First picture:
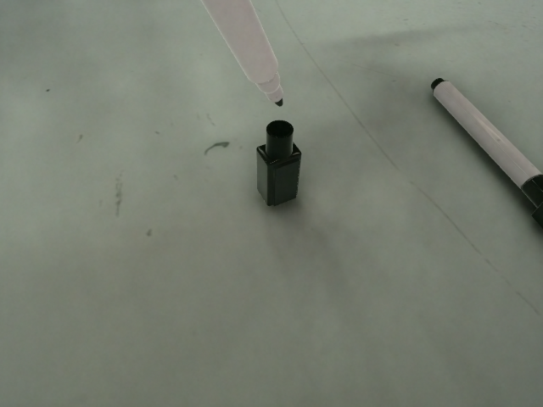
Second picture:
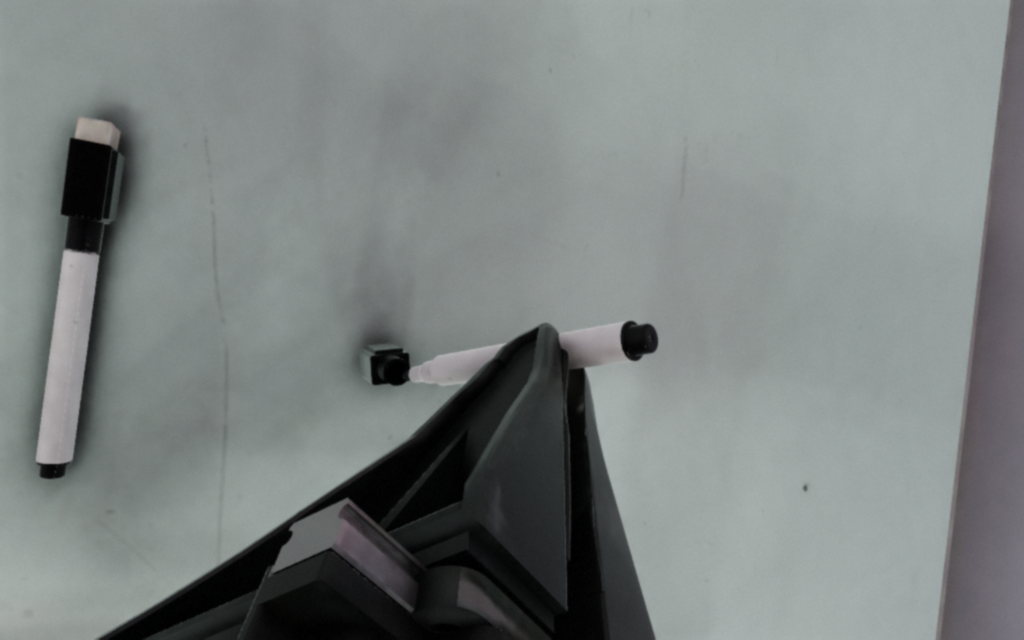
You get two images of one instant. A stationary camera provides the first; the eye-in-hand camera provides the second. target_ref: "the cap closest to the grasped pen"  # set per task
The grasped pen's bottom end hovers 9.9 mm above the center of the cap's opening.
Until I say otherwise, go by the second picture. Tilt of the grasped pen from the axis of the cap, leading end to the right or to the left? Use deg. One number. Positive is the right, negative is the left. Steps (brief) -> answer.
Leading end at (404, 376)
50 mm back along its center line: (520, 358)
If it were straight, that would be at (451, 402)
The difference has a component of 76.7 px to the right
At about 3.69 px/mm, that's 76.7 / 3.69 = 20.8 mm
Its back end leans asin(20.8 / 50) = 25° that way, so its leading end points to the left
Answer: -25

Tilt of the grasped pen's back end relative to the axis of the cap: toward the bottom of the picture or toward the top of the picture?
up

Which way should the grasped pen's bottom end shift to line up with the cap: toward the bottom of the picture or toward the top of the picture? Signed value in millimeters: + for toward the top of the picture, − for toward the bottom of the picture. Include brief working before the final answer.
Leading end at (404, 376), cap at (397, 372)
Gap along the axis ≈ 9.9 mm
Pushed straight in, it lands at (397, 372)
Its miss has a component of 0.2 px toward the bottom of the picture
Scale that way ≈ 2.96 px/mm
Offset = 0.2 / 2.96 = 0.1 mm
Answer: 0.1
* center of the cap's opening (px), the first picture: (279, 128)
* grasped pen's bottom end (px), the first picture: (280, 104)
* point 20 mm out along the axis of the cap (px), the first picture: (282, 76)
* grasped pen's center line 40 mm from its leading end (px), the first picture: (230, 7)
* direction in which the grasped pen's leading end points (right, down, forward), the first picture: [0.29, 0.28, 0.91]
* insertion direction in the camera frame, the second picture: [-0.39, -0.04, 0.92]
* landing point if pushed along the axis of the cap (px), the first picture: (279, 128)
